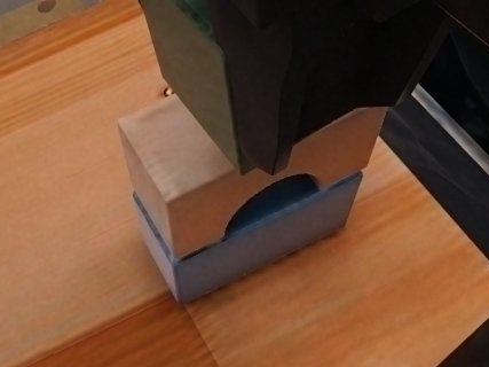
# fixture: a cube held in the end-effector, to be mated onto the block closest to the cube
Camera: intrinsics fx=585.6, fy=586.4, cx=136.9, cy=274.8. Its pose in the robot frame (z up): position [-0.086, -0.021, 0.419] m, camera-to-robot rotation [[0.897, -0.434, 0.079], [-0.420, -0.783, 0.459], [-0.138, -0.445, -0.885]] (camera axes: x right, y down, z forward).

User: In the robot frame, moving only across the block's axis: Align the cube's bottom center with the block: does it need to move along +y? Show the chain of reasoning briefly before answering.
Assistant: Move right ≈ -15.0 mm, along [0.87, -0.48, 0.00]
Move to the far side ≈ 16.4 mm, along [0.48, 0.87, 0.00]
y: -15.0 × -0.48 + 16.4 × 0.87 = 21.5 mm
Answer: yes
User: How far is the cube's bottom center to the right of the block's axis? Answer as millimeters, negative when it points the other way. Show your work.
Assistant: Bottom at (270, 82), block at (197, 131)
Gap along the axis ≈ 31.9 mm
Pushed straight on, it lands at (261, 185)
Its miss has a component of 64.5 px right
Scale that way ≈ 4.3 px/mm
Offset = 64.5 / 4.3 = 15.0 mm
Answer: 15.0
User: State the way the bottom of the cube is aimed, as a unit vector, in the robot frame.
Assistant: [0.11, -0.02, -0.99]
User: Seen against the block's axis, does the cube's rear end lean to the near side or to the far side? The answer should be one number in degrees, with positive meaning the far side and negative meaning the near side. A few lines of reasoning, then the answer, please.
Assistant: If it were straight, the cube would be seen about 44° from end-on
It's seen about 42° from end-on
Its rear end leans 44 - 42 = 2° to the near side, so its bottom points to the far side
Answer: -2
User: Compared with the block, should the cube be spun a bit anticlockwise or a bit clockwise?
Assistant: clockwise
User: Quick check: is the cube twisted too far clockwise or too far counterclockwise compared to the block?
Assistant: counterclockwise
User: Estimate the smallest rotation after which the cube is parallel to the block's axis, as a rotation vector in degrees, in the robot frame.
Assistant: [1, 6, 0]
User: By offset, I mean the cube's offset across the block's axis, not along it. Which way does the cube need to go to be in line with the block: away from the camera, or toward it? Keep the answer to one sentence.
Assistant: It needs to go away from the camera.
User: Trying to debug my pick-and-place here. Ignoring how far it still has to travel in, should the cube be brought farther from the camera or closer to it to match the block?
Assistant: Farther
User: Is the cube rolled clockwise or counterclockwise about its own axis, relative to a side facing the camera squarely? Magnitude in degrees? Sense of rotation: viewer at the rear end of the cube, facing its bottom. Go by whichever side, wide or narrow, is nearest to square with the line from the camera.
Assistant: 30 degrees counterclockwise
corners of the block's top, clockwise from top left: (114, 118), (225, 67), (286, 145), (165, 203)
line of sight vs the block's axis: 40 degrees
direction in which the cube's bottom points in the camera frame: [0.25, 0.41, 0.88]
